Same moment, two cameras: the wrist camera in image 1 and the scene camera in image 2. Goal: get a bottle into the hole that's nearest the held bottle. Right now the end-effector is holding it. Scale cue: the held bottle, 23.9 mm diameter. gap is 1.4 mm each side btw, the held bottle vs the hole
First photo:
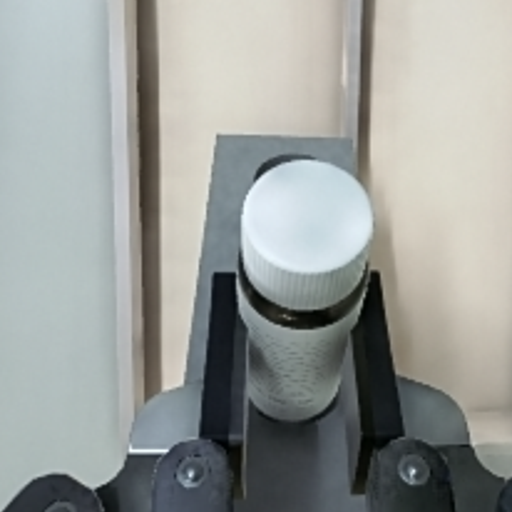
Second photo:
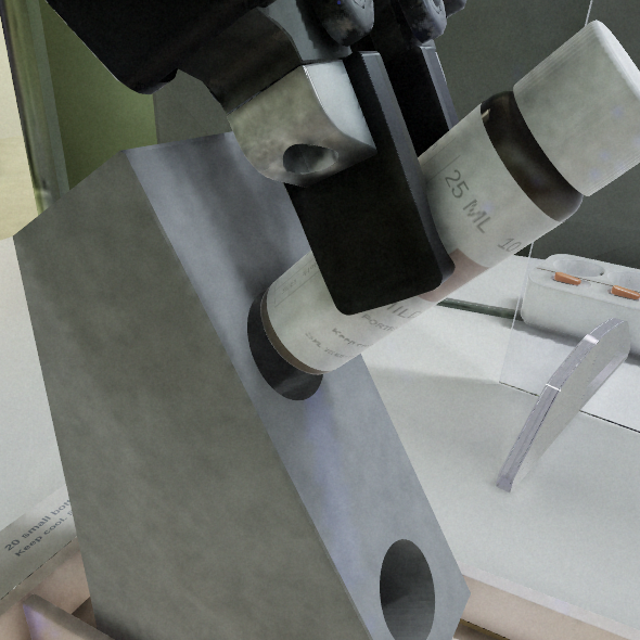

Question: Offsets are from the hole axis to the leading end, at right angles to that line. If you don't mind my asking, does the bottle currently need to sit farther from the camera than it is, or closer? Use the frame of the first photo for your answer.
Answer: farther

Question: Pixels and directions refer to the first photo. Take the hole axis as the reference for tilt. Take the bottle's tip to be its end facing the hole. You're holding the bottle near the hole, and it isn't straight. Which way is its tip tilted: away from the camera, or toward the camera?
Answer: away

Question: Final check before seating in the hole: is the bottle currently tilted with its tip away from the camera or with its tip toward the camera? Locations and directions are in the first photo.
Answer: It is tilted with its tip 13° away from the camera.

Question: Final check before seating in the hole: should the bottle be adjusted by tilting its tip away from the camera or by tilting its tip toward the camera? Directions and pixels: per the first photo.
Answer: It should be adjusted by tilting its tip 13° toward the camera.
